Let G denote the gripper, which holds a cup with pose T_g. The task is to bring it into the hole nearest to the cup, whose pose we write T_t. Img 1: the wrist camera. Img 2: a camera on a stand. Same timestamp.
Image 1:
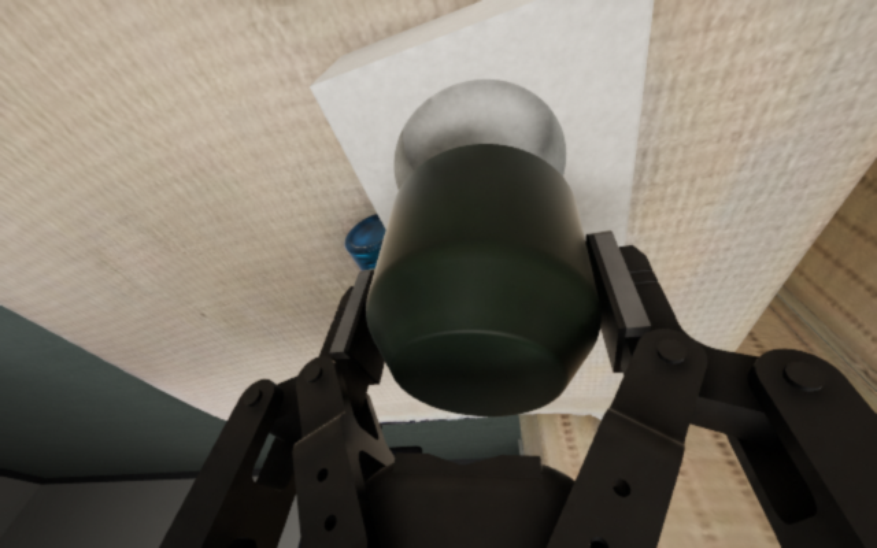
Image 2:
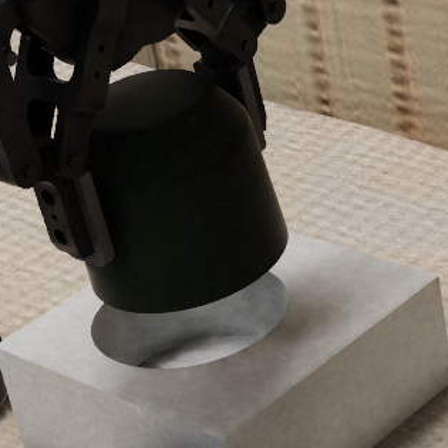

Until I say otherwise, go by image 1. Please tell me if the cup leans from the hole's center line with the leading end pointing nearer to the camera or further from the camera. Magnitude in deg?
further, 1.3 degrees
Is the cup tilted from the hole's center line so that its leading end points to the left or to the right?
right
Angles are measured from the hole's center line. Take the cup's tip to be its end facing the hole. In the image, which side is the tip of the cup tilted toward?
Right
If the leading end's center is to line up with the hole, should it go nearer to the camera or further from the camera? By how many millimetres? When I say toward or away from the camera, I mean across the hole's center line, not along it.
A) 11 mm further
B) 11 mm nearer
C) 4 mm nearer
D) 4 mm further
B
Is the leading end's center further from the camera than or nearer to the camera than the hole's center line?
further
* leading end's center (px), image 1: x=480, y=233
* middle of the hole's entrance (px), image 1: x=478, y=174
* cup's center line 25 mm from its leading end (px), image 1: x=479, y=276
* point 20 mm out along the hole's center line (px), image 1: x=480, y=198
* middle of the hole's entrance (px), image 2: x=189, y=312
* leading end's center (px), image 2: x=189, y=255
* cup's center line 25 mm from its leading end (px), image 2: x=171, y=198
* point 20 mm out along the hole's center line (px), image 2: x=179, y=268
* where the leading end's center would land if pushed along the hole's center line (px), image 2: x=204, y=322
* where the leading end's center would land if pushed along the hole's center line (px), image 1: x=477, y=195
